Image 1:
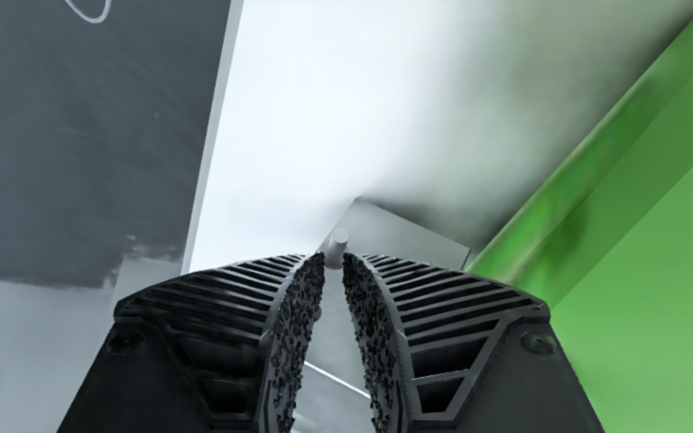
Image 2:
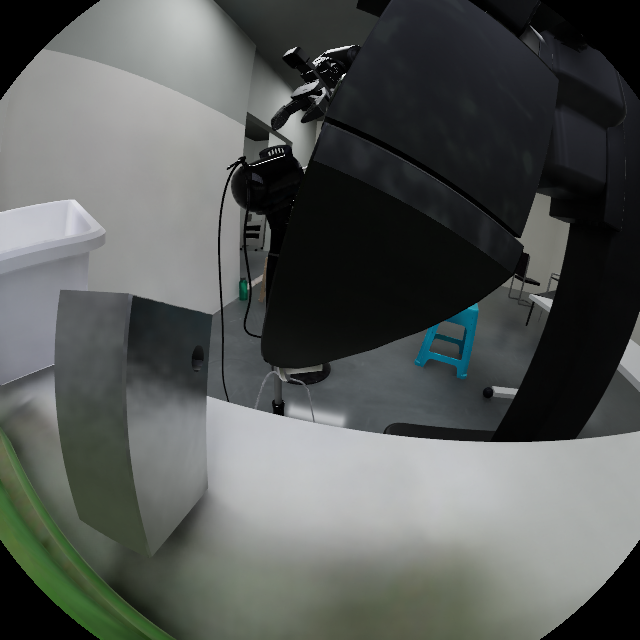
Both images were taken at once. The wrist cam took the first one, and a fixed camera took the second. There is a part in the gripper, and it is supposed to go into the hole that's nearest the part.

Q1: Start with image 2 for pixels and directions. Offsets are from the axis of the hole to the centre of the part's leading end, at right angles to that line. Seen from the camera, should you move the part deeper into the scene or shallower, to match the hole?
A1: Deeper
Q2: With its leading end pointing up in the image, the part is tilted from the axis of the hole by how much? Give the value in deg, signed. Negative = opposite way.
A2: -11.6
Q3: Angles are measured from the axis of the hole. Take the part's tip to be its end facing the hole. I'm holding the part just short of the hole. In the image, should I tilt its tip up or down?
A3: Up
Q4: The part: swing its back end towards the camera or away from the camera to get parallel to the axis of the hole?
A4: away
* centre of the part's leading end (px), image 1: [333, 257]
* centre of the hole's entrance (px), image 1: [306, 310]
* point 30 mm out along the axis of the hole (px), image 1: [321, 235]
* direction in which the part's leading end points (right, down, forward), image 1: [-0.17, 0.51, 0.85]
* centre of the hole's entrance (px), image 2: [197, 358]
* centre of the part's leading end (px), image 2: [279, 367]
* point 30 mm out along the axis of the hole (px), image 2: [297, 370]
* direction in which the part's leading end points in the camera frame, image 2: [-0.98, 0.14, 0.12]
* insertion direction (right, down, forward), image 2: [-1.00, -0.09, 0.02]
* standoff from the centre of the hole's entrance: 0.026 m
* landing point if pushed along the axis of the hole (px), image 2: [191, 356]
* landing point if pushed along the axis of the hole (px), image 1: [319, 320]
